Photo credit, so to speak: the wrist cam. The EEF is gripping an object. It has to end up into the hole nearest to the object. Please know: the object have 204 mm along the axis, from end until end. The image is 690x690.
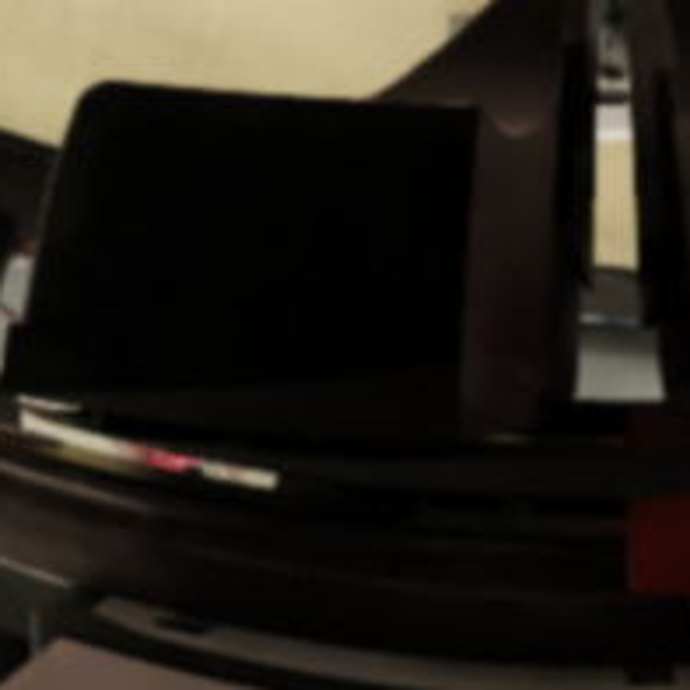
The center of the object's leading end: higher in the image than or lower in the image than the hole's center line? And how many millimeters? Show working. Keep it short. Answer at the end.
Leading end at [614, 80], hole at [608, 96]
Gap along the axis ≈ 0.4 mm
Pushed straight in, it lands at [614, 80]
Its miss has a component of 16.7 px up in the image
Scale that way ≈ 3.5 px/mm
Offset = 16.7 / 3.5 = 4.8 mm
So: Higher, 4.8 mm
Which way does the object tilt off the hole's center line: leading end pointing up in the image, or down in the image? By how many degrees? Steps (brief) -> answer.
Leading end at [614, 80]
50 mm back along its center line: [615, 36]
If it were straight, that would be at [616, 49]
The difference has a component of 13.0 px up in the image
At about 4.27 px/mm, that's 13.0 / 4.27 = 3.0 mm
Its back end leans asin(3.0 / 50) = 3° that way, so its leading end points down in the image
So: Down, 3°
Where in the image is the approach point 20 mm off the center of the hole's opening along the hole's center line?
[608, 87]
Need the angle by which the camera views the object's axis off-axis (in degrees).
12°
